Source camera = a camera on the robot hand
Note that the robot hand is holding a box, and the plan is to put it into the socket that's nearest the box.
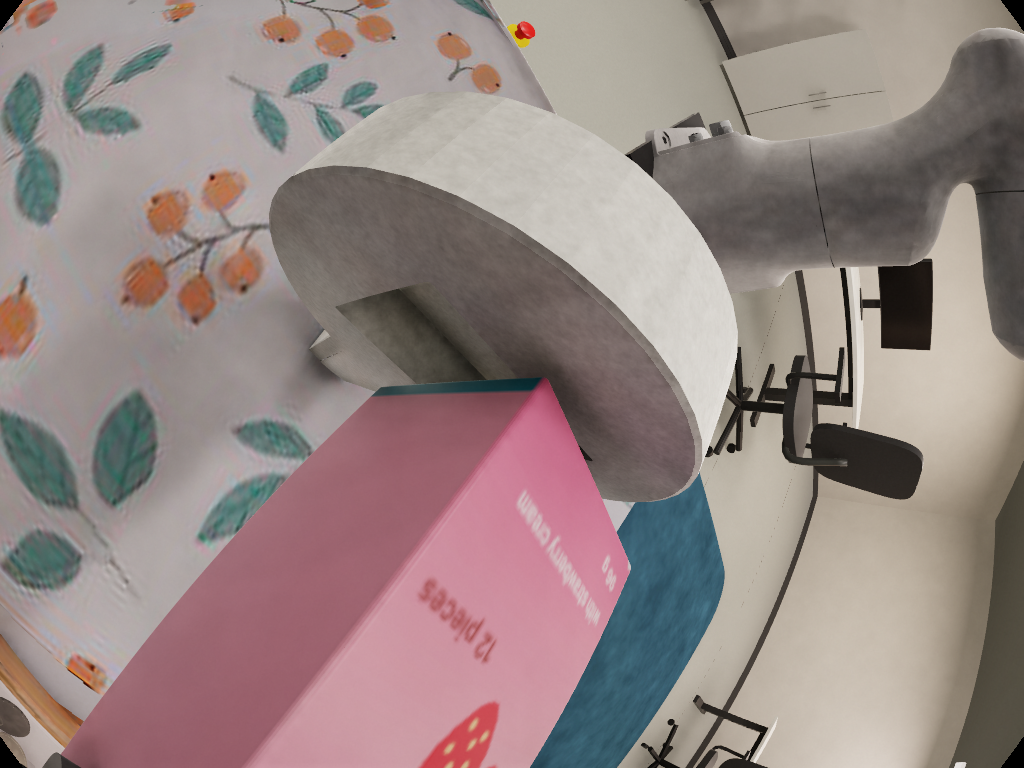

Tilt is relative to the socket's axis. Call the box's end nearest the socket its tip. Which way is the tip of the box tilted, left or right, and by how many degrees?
Right, 6 degrees
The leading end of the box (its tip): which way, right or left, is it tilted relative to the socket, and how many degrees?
Right, 6°
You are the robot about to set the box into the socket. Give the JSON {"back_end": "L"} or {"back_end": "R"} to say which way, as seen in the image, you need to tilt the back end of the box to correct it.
{"back_end": "R"}
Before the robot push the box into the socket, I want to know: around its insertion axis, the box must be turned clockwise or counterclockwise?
Counterclockwise
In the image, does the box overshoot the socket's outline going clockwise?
Yes.
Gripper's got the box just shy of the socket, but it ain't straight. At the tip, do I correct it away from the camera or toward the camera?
Toward
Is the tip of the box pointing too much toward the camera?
No
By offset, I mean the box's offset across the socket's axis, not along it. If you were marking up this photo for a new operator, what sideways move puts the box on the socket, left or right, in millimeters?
Left, 20.7 mm
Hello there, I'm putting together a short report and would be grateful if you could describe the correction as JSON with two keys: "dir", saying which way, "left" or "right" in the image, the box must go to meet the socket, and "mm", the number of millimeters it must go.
{"dir": "left", "mm": 20.7}
